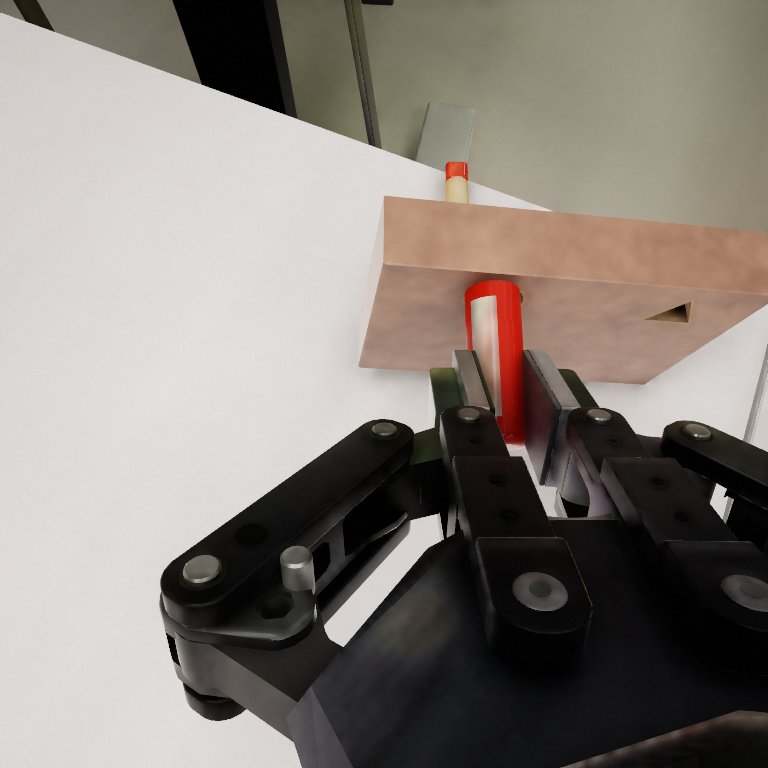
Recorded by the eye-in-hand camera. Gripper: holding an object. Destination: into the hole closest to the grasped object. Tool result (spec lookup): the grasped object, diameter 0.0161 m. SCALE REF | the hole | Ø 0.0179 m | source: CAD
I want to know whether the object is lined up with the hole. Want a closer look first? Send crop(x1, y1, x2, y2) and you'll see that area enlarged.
crop(300, 190, 600, 490)
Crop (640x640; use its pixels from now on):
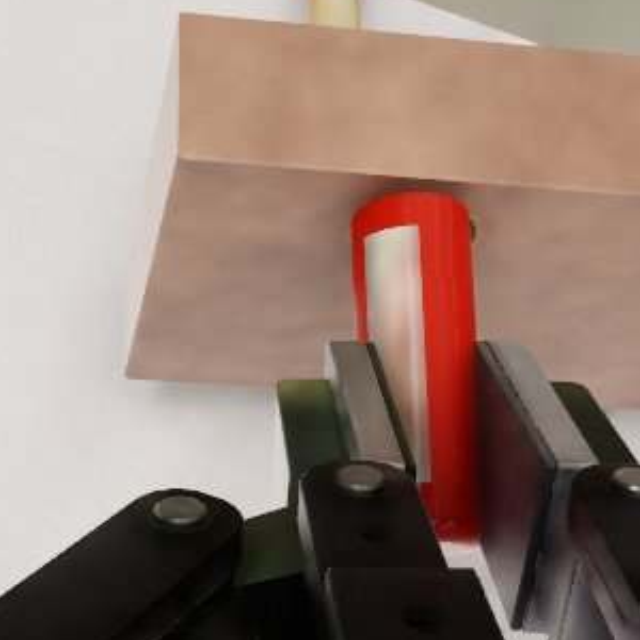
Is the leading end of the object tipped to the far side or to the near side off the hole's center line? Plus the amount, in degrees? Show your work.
Leading end at [409, 217]
30 mm back along its center line: [419, 425]
If it were straight, that would be at [422, 420]
The difference has a component of 5.4 px to the far side
At about 2.64 px/mm, that's 5.4 / 2.64 = 2.0 mm
Its back end leans asin(2.0 / 30) = 4° that way, so its leading end points to the near side
Answer: near side, 4°
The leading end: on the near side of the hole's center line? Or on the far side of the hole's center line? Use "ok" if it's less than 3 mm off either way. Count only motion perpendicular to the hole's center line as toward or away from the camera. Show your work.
Leading end at [409, 217], hole at [413, 237]
Gap along the axis ≈ 1.7 mm
Pushed straight in, it lands at [408, 207]
Its miss has a component of 29.9 px to the near side
Scale that way ≈ 3.45 px/mm
Offset = 29.9 / 3.45 = 8.7 mm
Answer: near side
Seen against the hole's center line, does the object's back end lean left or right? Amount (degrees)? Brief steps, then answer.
Leading end at [409, 217]
30 mm back along its center line: [419, 425]
If it were straight, that would be at [422, 420]
The difference has a component of 2.8 px left
At about 7.77 px/mm, that's 2.8 / 7.77 = 0.4 mm
Its back end leans asin(0.4 / 30) = 1° that way, so its leading end points right
Answer: left, 1°
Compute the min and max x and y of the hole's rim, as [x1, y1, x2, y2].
[351, 205, 476, 266]
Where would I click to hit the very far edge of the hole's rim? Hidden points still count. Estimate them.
[414, 265]
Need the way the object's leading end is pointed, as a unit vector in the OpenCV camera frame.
[0.01, -0.96, 0.29]
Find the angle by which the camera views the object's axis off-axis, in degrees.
65°
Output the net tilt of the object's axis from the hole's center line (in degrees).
4°
